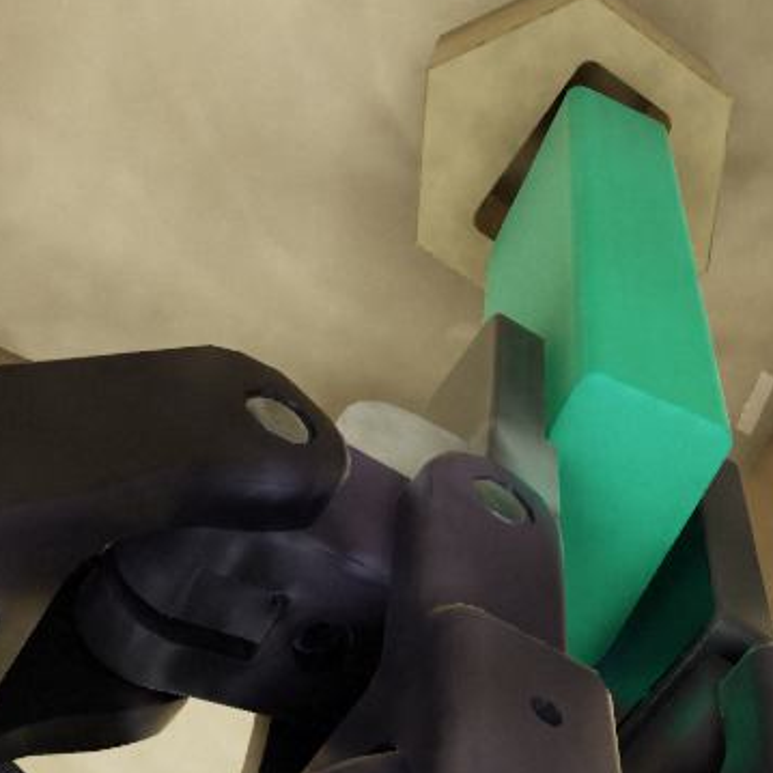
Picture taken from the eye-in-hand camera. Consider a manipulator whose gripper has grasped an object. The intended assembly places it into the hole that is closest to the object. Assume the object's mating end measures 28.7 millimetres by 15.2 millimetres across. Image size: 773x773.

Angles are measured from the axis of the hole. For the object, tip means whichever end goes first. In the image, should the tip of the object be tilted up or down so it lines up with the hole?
down
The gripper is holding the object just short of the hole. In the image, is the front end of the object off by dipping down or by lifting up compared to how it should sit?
up
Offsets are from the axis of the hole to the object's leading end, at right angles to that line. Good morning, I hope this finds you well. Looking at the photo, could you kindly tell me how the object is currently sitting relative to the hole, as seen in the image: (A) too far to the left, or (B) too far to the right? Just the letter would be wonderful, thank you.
B
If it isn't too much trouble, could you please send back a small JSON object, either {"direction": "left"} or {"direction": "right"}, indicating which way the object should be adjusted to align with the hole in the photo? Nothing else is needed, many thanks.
{"direction": "left"}
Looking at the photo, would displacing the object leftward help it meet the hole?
Yes
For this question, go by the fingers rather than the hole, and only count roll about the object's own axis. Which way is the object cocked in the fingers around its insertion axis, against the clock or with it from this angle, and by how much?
Against the clock, 10°
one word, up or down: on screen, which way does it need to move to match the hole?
up
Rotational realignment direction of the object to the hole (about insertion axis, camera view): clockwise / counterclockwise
clockwise
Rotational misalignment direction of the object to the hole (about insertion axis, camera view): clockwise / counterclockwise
counterclockwise
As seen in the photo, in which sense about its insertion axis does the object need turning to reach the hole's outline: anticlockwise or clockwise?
clockwise
